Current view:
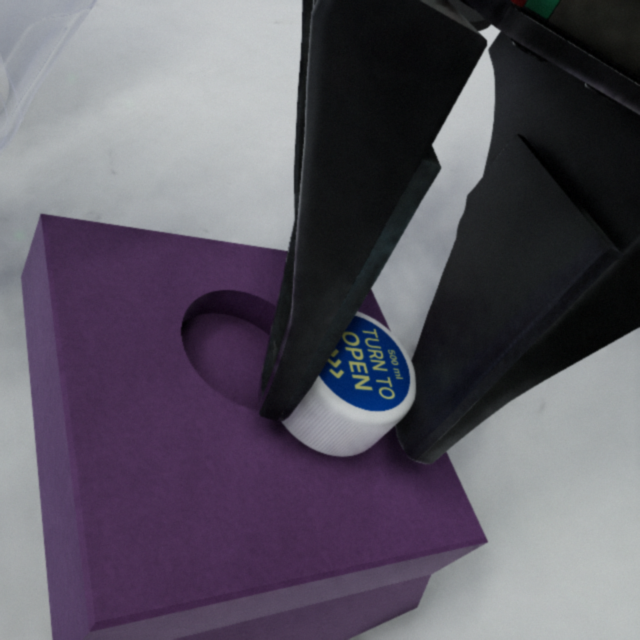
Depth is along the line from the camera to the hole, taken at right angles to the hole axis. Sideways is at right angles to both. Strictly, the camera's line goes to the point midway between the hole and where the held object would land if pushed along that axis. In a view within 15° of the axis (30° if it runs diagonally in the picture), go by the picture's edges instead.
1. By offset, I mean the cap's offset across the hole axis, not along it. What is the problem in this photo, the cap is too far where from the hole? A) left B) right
B

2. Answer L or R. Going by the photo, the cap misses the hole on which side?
R

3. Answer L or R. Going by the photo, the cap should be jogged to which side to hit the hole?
L

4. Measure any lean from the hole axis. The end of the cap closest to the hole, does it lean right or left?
It leans right.

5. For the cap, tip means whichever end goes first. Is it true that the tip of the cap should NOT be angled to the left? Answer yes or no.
no

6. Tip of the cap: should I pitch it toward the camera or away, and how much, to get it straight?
Toward, 5°

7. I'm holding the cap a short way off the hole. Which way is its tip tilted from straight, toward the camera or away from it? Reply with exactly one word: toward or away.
away
